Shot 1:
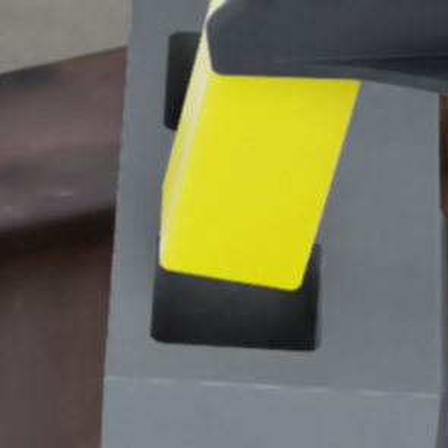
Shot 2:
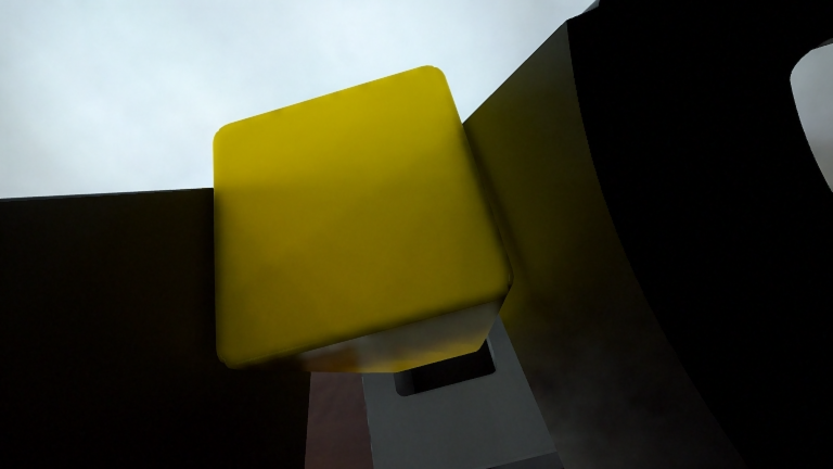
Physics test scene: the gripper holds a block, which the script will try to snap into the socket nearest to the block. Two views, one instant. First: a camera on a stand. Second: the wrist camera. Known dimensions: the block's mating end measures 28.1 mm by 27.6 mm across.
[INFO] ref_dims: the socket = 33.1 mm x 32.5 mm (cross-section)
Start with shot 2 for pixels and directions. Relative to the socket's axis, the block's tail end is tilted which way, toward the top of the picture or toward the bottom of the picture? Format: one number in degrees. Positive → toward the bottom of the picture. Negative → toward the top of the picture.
8

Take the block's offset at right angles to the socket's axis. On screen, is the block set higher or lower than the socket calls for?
higher

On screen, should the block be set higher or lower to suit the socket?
lower

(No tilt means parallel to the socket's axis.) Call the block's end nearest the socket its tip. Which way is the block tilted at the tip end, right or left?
Left

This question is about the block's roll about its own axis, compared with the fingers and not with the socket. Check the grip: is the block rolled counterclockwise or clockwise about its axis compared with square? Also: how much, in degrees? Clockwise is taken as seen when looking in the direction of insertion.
Counterclockwise, 1°

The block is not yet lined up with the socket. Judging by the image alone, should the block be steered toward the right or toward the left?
Toward the right

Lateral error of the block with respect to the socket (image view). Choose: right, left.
Left

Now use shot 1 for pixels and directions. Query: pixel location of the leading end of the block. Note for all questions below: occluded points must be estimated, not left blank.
(230, 237)

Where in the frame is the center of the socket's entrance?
(237, 291)

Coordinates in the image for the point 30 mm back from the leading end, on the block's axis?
(261, 116)

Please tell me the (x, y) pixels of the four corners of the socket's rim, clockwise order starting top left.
(156, 231), (323, 241), (321, 352), (149, 342)

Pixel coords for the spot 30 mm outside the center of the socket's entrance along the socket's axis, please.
(245, 174)

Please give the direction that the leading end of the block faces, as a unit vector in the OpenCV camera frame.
[-0.20, 0.75, 0.63]

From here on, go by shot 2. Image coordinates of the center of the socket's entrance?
(435, 333)

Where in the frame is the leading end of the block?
(424, 314)

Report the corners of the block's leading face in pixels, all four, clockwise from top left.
(371, 283), (456, 260), (483, 349), (390, 374)

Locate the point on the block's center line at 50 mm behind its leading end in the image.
(396, 269)

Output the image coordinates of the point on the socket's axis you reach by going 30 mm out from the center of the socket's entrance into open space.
(417, 304)

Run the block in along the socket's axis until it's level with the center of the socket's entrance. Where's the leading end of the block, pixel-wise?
(432, 327)

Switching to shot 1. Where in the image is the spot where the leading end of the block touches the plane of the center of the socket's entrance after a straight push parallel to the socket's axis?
(226, 292)

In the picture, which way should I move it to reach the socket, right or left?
right

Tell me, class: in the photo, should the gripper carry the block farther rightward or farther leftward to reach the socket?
It should carry it farther rightward.
